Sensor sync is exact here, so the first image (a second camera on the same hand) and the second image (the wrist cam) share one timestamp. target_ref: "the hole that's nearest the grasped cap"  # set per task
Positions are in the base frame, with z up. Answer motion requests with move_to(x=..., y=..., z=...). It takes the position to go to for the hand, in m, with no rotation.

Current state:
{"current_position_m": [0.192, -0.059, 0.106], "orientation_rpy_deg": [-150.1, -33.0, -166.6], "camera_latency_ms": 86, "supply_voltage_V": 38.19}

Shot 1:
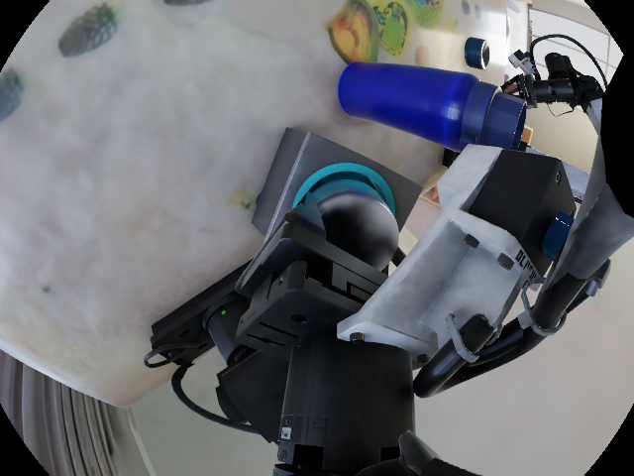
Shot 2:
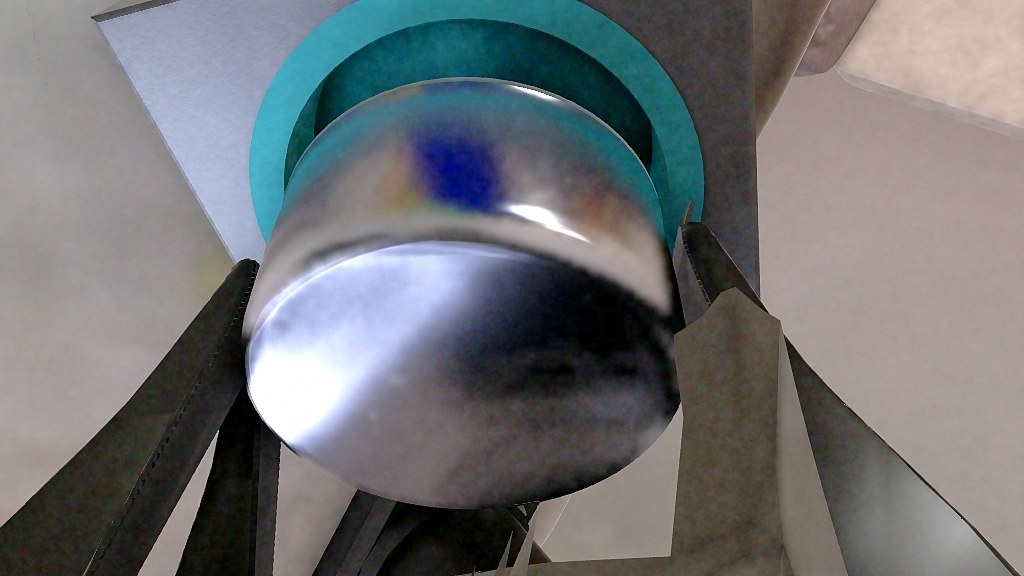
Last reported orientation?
[-150.1, -33.0, -166.6]
